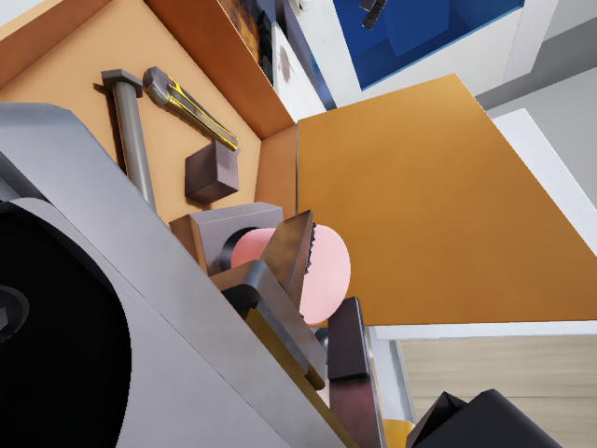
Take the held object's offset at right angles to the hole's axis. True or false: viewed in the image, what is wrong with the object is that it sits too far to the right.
True
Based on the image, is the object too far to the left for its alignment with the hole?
No
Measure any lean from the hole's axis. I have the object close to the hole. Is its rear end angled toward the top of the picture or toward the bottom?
Top
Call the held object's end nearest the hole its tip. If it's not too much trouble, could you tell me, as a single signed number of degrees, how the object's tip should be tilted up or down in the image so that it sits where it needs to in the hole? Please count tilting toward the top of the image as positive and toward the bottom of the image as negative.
+11°
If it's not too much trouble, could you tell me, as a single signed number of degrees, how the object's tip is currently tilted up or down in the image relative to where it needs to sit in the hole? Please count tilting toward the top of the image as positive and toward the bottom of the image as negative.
-11°
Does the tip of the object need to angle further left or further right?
Further right
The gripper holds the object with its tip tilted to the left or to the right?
The tip is tilted to the left.
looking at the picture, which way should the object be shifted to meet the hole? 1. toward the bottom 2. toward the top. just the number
1
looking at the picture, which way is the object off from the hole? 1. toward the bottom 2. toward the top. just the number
2
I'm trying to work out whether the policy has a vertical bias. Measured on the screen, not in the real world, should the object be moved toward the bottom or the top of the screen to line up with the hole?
Bottom
